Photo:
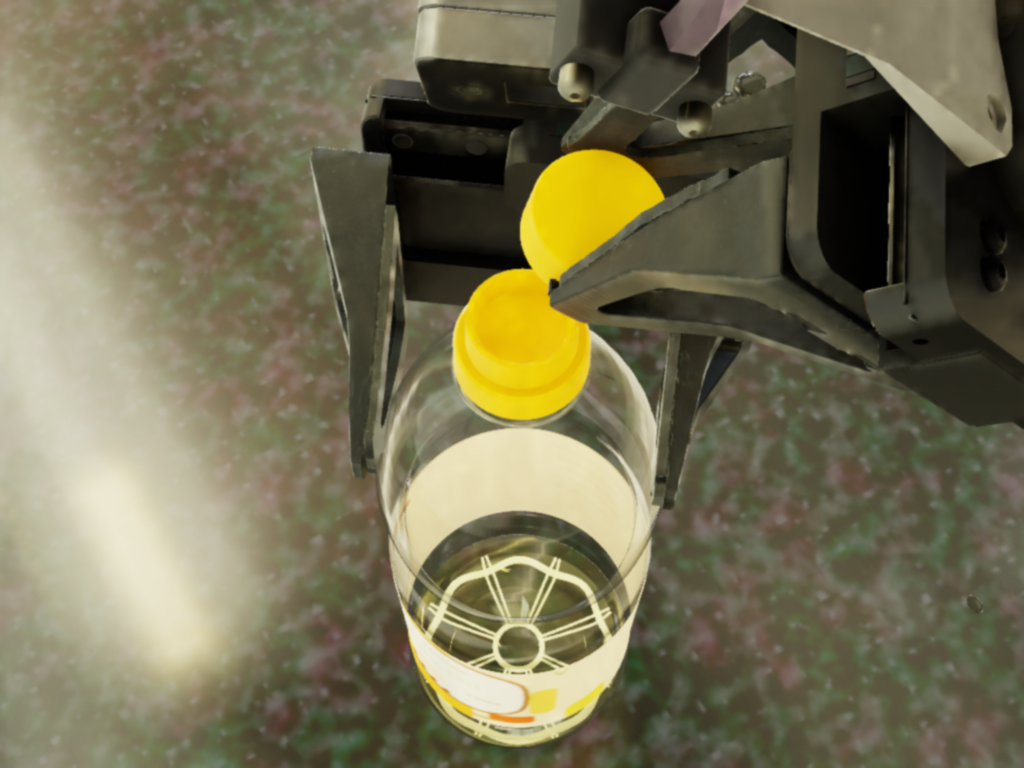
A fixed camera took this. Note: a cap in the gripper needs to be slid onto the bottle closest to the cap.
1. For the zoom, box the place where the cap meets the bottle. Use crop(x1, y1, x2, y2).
crop(400, 90, 760, 450)
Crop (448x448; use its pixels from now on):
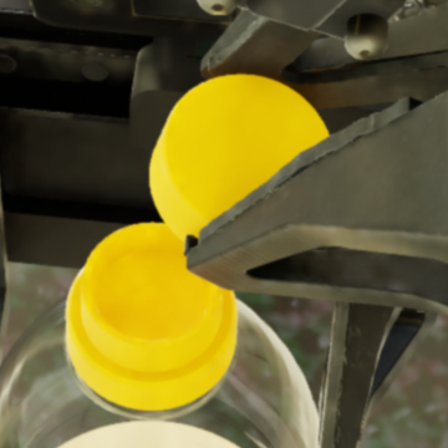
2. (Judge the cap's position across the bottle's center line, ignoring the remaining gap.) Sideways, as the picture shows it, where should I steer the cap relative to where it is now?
Further left
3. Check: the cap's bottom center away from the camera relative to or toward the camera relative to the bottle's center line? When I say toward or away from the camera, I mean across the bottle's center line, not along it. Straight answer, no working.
away
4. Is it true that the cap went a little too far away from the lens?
Yes
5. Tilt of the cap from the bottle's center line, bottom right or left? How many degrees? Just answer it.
10 degrees left
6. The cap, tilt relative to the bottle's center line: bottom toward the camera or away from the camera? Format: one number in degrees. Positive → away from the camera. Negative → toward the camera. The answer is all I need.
6
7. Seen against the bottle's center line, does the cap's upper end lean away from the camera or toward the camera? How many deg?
6 degrees toward
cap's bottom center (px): (234, 182)
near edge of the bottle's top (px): (148, 346)
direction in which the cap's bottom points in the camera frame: [-0.16, 0.31, 0.94]
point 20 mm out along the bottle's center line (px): (151, 226)
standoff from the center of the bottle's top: 21 mm
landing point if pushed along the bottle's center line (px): (229, 243)
